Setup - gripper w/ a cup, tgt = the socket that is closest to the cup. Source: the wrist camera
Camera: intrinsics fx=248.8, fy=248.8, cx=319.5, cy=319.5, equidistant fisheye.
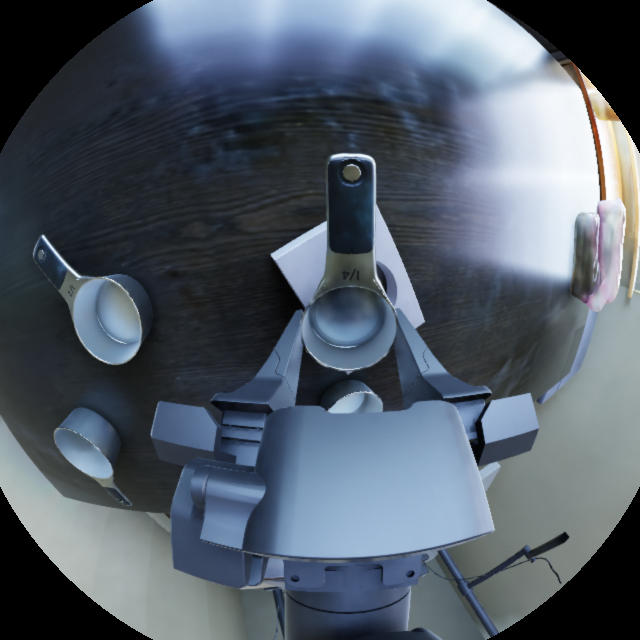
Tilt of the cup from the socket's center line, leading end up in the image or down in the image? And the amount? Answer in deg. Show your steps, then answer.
Leading end at [347, 313]
20 mm back along its center line: [349, 327]
If it were straight, that would be at [358, 324]
The difference has a component of 3.4 px down in the image
At about 1.51 px/mm, that's 3.4 / 1.51 = 2.3 mm
Its tail end leans asin(2.3 / 20) = 7° that way, so its leading end points up in the image
Answer: up, 7 deg

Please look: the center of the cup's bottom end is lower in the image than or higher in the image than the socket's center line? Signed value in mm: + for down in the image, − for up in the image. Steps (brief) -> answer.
Leading end at [347, 313], socket at [364, 297]
Gap along the axis ≈ 13.9 mm
Pushed straight in, it lands at [340, 307]
Its miss has a component of 9.1 px down in the image
Scale that way ≈ 1.29 px/mm
Offset = 9.1 / 1.29 = 7.1 mm
Answer: +7.1

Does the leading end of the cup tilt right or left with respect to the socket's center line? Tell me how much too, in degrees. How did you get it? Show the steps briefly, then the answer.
Leading end at [347, 313]
20 mm back along its center line: [349, 327]
If it were straight, that would be at [358, 324]
The difference has a component of 8.4 px left
At about 1.52 px/mm, that's 8.4 / 1.52 = 5.5 mm
Its tail end leans asin(5.5 / 20) = 16° that way, so its leading end points right
Answer: right, 16 deg

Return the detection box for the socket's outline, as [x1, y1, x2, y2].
[327, 258, 397, 332]

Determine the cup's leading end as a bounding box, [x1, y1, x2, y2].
[307, 275, 385, 346]

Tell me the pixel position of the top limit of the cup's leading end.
[348, 275]

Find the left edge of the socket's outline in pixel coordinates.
[327, 299]

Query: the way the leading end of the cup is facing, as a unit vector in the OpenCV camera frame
[0.04, -0.45, 0.89]
